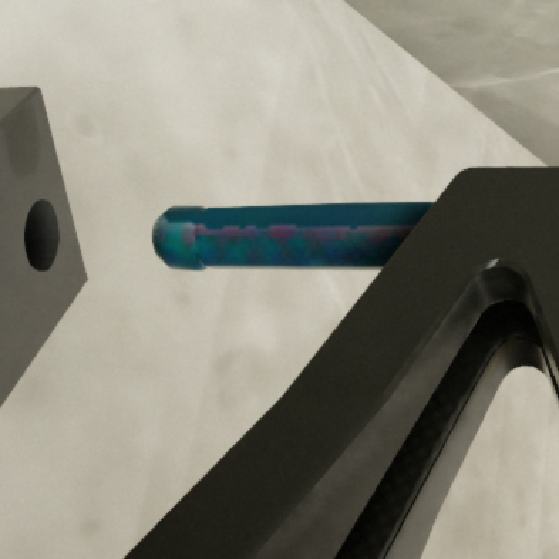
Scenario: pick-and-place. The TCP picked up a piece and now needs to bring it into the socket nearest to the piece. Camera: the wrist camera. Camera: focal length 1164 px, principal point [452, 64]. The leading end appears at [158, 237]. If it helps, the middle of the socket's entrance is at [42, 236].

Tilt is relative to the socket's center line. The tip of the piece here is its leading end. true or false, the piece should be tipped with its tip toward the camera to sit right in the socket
true
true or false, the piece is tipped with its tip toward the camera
false
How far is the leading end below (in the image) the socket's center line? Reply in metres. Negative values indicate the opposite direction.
0.0004
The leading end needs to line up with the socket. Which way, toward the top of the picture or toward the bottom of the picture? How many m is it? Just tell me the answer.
up, 0.0004 m
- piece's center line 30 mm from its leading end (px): [393, 234]
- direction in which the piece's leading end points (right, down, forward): [-0.98, 0.04, 0.20]
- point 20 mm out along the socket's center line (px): [195, 233]
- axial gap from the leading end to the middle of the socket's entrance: 0.0153 m
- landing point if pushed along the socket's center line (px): [41, 239]
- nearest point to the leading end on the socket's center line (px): [159, 234]
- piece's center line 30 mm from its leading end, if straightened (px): [397, 233]
